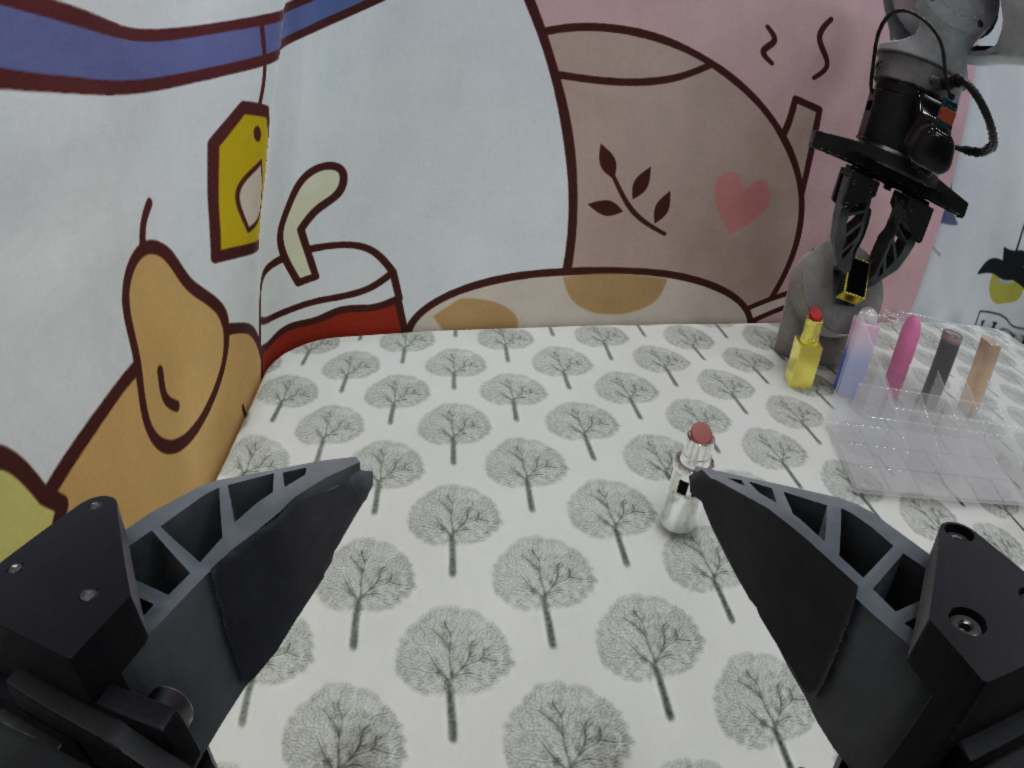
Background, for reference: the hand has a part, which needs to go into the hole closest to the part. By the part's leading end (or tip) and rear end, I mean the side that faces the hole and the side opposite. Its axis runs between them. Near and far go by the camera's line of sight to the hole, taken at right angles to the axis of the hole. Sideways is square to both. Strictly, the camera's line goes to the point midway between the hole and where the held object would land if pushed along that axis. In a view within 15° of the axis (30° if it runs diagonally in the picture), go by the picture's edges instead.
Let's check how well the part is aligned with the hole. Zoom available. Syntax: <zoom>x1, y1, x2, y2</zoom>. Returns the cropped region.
<zoom>800, 230, 900, 330</zoom>
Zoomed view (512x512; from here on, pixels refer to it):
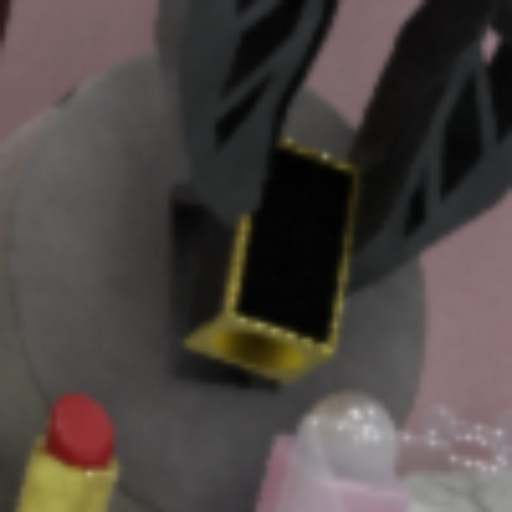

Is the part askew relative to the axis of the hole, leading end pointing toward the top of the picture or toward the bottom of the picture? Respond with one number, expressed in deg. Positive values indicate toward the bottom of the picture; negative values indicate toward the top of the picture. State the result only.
5.8

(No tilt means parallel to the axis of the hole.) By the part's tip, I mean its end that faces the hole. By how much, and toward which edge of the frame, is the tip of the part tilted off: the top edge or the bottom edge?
5.8° toward the bottom edge

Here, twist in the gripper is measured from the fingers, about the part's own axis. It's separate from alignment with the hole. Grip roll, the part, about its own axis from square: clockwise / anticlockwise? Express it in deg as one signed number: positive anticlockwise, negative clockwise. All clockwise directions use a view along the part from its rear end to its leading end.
2.3

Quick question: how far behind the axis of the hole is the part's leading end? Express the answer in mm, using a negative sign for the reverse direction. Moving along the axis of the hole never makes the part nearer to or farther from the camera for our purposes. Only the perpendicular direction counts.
-1

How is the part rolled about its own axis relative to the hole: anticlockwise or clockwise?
Clockwise

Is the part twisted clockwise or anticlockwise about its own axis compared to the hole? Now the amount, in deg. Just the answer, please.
11.9° clockwise
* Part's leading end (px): (250, 273)
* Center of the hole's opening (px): (226, 287)
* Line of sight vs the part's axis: 27.8°
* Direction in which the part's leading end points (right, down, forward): [0.24, 0.09, 0.97]
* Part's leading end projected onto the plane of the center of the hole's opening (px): (222, 285)
